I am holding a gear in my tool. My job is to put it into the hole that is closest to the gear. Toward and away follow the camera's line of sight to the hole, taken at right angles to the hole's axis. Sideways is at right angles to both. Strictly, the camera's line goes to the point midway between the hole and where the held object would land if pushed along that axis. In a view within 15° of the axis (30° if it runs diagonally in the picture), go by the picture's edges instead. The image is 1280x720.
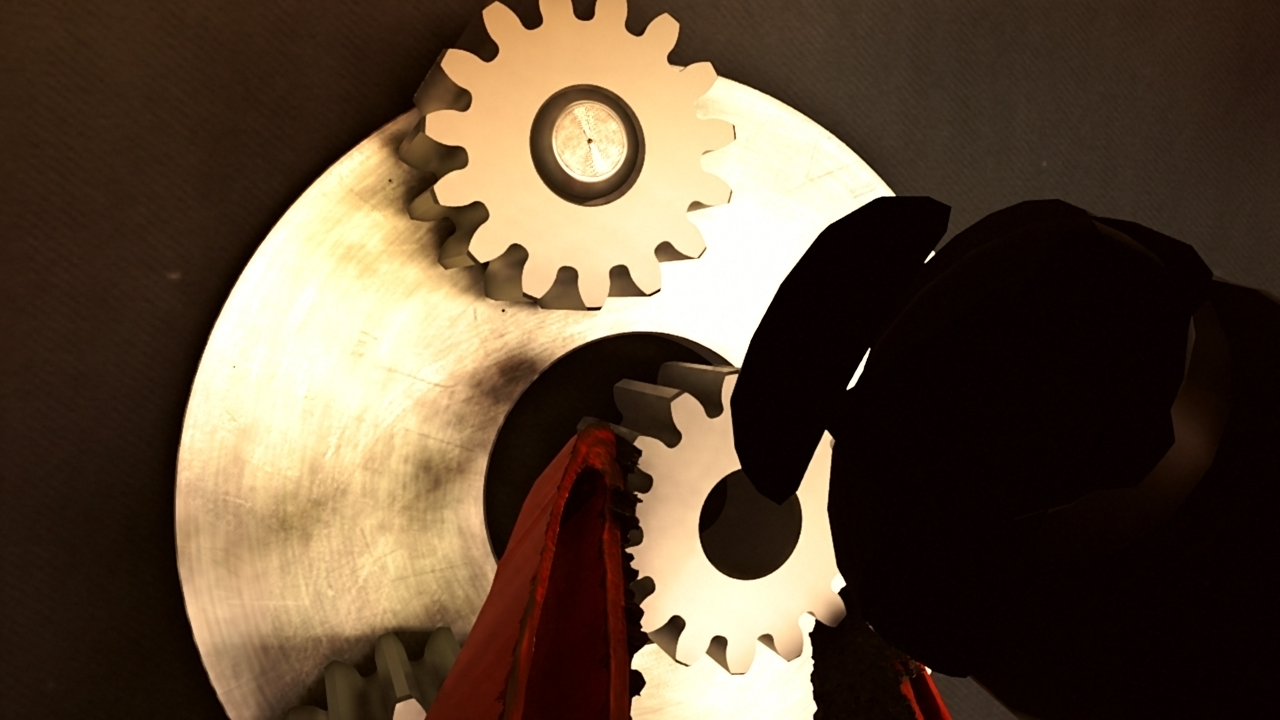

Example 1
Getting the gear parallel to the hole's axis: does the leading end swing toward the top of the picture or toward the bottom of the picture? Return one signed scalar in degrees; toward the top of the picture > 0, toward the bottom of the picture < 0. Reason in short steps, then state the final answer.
Leading end at [683, 491]
20 mm back along its center line: [735, 516]
If it were straight, that would be at [737, 517]
The difference has a component of 0.6 px toward the top of the picture
At about 7.02 px/mm, that's 0.6 / 7.02 = 0.1 mm
Its tail end leans asin(0.1 / 20) = 0° that way
Final answer: 0
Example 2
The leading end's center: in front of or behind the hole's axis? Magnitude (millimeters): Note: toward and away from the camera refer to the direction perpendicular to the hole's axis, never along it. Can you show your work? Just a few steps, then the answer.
Leading end at [683, 491], hole at [641, 490]
Gap along the axis ≈ 2.0 mm
Pushed straight in, it lands at [678, 489]
Its miss has a component of 33.1 px away from the viewer
Scale that way ≈ 5.62 px/mm
Offset = 33.1 / 5.62 = 5.9 mm
Final answer: behind, 5.9 mm
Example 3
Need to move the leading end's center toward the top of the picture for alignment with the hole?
no
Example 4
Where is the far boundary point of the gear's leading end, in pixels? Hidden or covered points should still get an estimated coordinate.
[786, 544]
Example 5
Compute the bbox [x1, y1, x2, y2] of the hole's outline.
[489, 333, 779, 644]
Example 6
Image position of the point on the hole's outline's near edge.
[504, 421]
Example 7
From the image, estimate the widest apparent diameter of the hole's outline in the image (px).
316 px
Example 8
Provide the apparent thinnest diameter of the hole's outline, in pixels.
288 px
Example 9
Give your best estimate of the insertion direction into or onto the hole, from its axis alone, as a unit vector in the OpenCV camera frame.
[-0.34, -0.06, 0.94]
